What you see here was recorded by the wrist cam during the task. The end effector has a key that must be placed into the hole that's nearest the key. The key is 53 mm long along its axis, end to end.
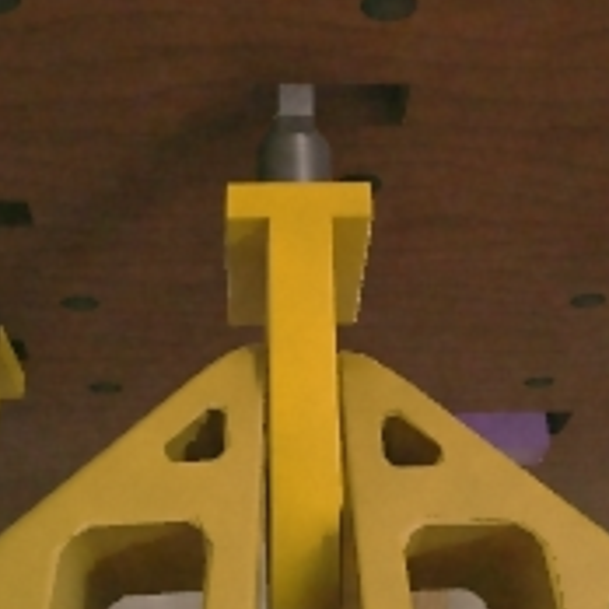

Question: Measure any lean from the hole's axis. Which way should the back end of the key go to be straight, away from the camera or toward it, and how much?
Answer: Away from the camera, 3.7 degrees.
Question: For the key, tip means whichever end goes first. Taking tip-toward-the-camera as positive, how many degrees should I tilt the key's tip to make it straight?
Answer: 3.7 degrees
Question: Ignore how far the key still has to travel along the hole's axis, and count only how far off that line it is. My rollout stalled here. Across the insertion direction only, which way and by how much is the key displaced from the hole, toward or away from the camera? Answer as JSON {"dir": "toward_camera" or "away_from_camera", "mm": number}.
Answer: {"dir": "toward_camera", "mm": 3.3}
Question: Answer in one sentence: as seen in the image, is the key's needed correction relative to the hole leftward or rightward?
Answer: Its needed correction is rightward.
